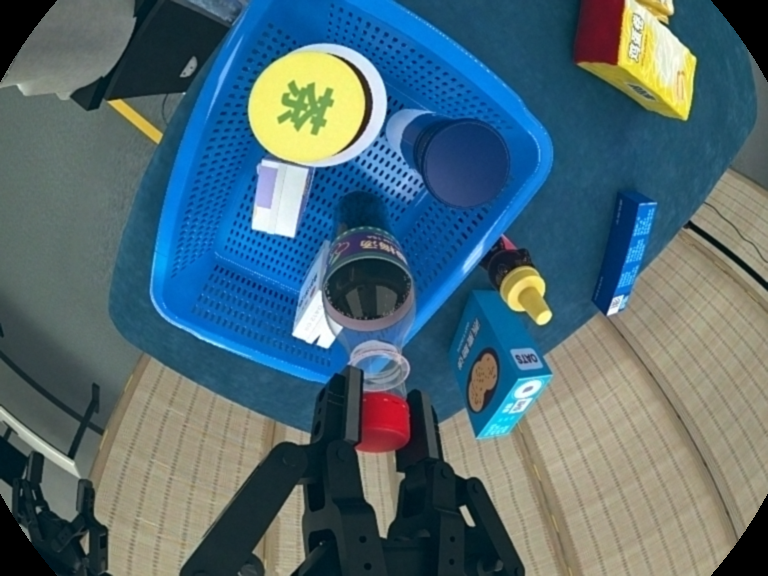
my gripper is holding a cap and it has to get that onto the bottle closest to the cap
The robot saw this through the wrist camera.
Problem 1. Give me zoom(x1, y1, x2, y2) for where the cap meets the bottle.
zoom(300, 350, 430, 480)
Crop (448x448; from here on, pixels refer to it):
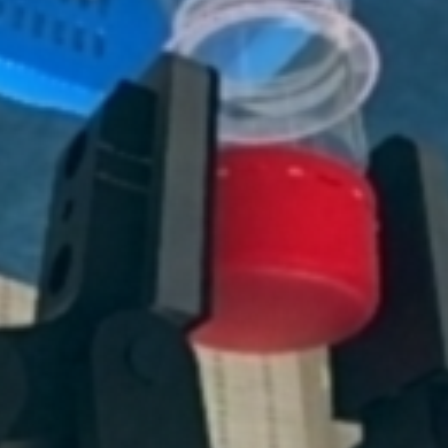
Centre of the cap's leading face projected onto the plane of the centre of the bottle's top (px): [259, 184]
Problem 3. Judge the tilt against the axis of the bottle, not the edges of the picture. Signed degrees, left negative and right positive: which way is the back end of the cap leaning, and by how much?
-5°
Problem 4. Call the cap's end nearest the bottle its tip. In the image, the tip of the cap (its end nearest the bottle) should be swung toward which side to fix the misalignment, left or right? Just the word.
left
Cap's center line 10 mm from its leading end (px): [261, 269]
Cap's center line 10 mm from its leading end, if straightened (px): [268, 269]
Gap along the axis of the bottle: 3.5 mm
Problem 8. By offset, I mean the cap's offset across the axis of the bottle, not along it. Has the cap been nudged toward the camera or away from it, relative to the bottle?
Away from it
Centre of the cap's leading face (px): [261, 206]
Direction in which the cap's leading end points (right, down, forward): [-0.01, -0.59, 0.81]
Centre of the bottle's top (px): [277, 171]
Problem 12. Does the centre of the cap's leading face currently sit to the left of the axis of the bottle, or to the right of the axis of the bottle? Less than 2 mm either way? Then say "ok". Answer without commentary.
Left
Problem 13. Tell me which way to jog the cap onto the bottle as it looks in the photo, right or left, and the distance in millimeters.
Right, 2.7 millimeters
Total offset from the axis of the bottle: 3.9 mm
